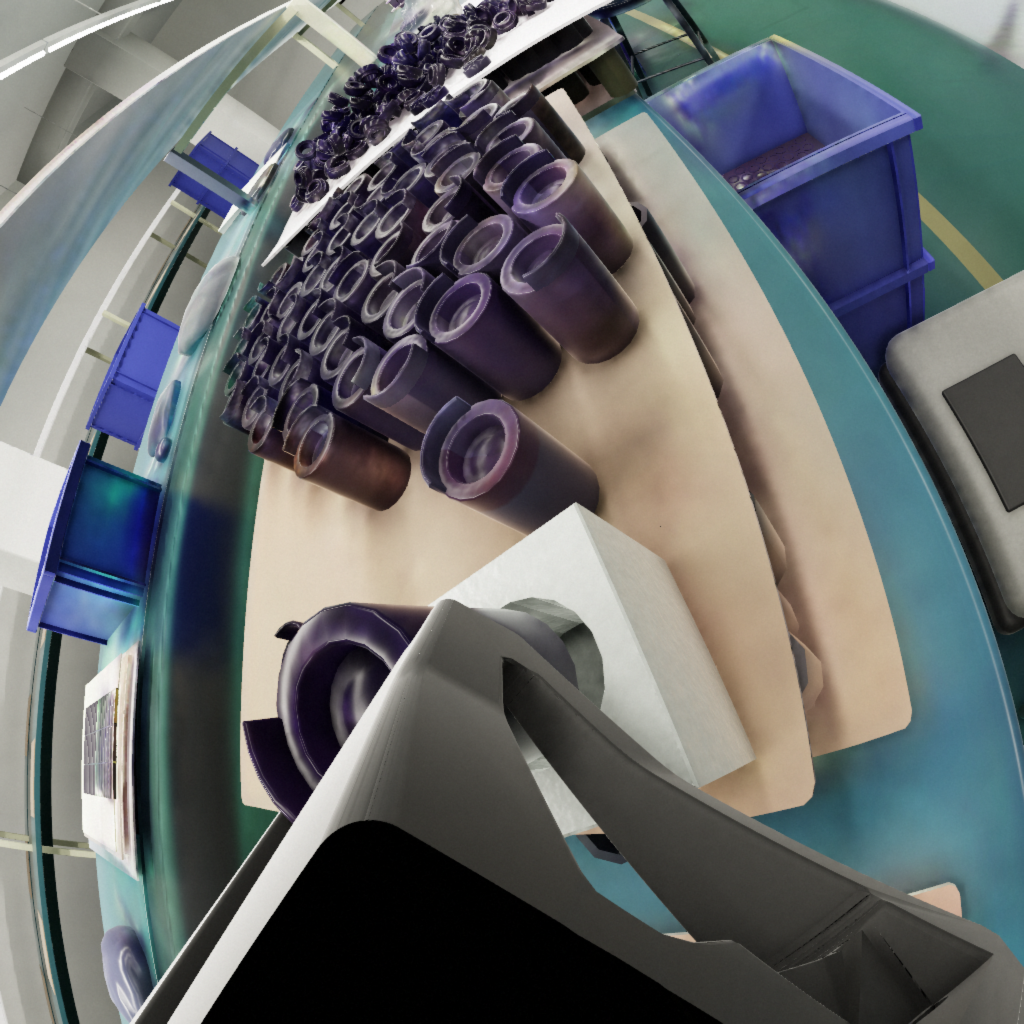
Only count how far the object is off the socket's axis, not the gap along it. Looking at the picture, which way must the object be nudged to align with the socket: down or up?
Up

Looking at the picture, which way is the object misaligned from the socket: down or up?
Down

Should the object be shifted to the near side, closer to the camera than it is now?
Yes

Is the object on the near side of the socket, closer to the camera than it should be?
No

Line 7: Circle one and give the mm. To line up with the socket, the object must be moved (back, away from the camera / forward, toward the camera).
Forward, toward the camera, 2 mm

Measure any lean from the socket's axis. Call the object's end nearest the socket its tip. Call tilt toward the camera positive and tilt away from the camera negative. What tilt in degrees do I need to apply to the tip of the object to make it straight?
+10°

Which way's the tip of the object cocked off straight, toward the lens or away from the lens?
Away

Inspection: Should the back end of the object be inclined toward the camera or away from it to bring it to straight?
The back end should be inclined 10° away from the camera.

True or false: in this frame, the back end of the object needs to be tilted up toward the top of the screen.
True

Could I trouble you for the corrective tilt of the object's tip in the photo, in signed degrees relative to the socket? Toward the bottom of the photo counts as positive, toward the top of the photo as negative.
+9°

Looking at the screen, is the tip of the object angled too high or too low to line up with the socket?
Too high
